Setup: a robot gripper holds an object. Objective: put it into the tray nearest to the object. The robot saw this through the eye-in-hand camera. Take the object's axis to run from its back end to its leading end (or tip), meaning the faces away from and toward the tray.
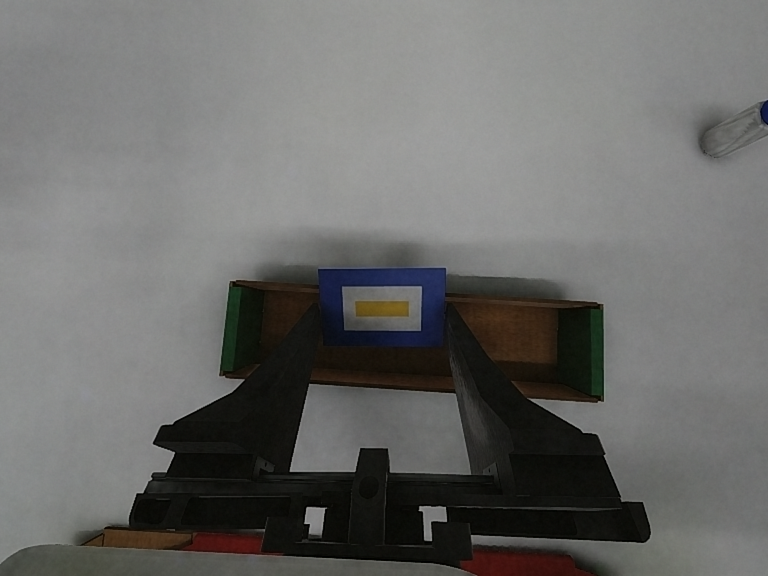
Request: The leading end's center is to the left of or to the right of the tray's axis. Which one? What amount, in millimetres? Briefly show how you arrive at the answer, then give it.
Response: Leading end at x=382, y=307, tray at x=412, y=339
Gap along the axis ≈ 11.2 mm
Pushed straight in, it lands at x=382, y=307
Its miss has a component of 30.0 px to the left
Scale that way ≈ 1.64 px/mm
Offset = 30.0 / 1.64 = 18.3 mm
Answer: left, 18.3 mm
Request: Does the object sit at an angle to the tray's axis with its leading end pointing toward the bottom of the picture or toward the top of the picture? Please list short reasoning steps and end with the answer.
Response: Leading end at x=382, y=307
10 mm back along its center line: x=381, y=313
If it were straight, that would be at x=382, y=306
The difference has a component of 6.0 px toward the bottom of the picture
At about 1.86 px/mm, that's 6.0 / 1.86 = 3.2 mm
Its back end leans asin(3.2 / 10) = 19° that way, so its leading end points toward the top of the picture
Answer: up
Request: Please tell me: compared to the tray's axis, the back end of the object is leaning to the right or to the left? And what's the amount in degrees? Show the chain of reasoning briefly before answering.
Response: Leading end at x=382, y=307
10 mm back along its center line: x=381, y=313
If it were straight, that would be at x=382, y=306
The difference has a component of 0.6 px to the left
At about 1.86 px/mm, that's 0.6 / 1.86 = 0.3 mm
Its back end leans asin(0.3 / 10) = 2° that way, so its leading end points to the right
Answer: left, 2°
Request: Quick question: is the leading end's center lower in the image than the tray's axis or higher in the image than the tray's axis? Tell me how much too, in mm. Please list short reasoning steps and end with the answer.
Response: Leading end at x=382, y=307, tray at x=412, y=339
Gap along the axis ≈ 11.2 mm
Pushed straight in, it lands at x=382, y=307
Its miss has a component of 32.2 px toward the top of the picture
Scale that way ≈ 1.65 px/mm
Offset = 32.2 / 1.65 = 19.5 mm
Answer: higher, 19.5 mm
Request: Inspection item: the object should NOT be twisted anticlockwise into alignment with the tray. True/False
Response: True
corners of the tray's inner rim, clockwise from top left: x=241, y=283, x=590, y=305, x=591, y=398, x=232, y=375
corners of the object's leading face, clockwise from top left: x=319, y=268, x=445, y=267, x=442, y=344, x=324, y=344
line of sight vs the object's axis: 18°
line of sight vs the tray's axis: 8°
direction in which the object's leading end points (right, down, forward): [0.04, -0.24, 0.97]
